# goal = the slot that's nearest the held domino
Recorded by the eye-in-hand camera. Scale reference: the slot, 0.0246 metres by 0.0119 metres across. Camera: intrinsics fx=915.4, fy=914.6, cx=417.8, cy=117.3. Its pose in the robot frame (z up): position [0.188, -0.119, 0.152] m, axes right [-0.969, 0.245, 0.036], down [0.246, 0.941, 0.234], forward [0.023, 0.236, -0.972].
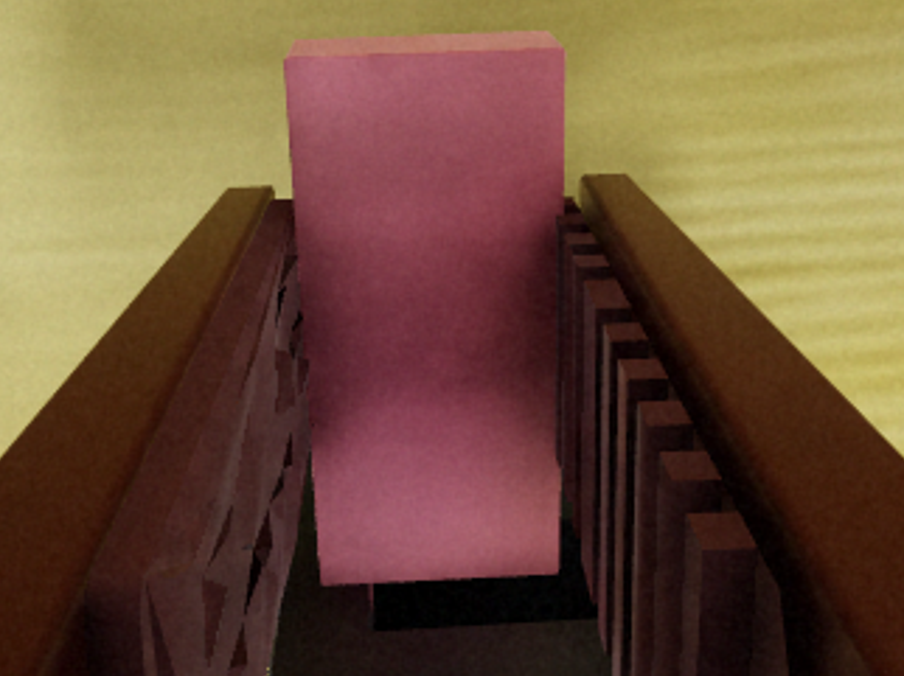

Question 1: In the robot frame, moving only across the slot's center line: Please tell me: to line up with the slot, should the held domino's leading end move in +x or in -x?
-x
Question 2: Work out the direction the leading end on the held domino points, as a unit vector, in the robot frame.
[0.21, 0.98, -0.03]
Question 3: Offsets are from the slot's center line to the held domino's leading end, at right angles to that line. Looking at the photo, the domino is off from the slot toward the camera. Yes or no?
No
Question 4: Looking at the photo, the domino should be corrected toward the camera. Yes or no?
Yes
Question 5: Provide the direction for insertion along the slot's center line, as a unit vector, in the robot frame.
[0.22, 0.98, 0.00]
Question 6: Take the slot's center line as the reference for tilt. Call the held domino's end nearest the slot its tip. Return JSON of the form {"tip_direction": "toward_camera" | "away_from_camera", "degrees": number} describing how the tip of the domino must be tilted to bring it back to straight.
{"tip_direction": "toward_camera", "degrees": 2}
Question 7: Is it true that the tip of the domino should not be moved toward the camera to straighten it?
No
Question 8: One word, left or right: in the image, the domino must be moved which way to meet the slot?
right
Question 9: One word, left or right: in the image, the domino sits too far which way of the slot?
left
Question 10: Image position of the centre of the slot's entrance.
(512, 569)
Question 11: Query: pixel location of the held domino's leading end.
(438, 550)
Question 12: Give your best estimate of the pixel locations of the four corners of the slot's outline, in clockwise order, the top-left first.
(369, 530), (635, 516), (676, 614), (368, 631)
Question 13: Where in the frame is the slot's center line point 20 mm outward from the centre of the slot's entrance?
(511, 357)
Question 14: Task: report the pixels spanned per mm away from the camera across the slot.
8.4
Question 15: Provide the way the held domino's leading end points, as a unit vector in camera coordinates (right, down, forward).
[0.03, 0.96, 0.27]
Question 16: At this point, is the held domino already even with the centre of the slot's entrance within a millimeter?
yes
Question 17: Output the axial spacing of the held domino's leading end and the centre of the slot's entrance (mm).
1
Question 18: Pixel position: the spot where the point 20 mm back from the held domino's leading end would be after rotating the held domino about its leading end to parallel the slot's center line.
(432, 341)
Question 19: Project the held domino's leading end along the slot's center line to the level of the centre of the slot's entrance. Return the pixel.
(438, 556)
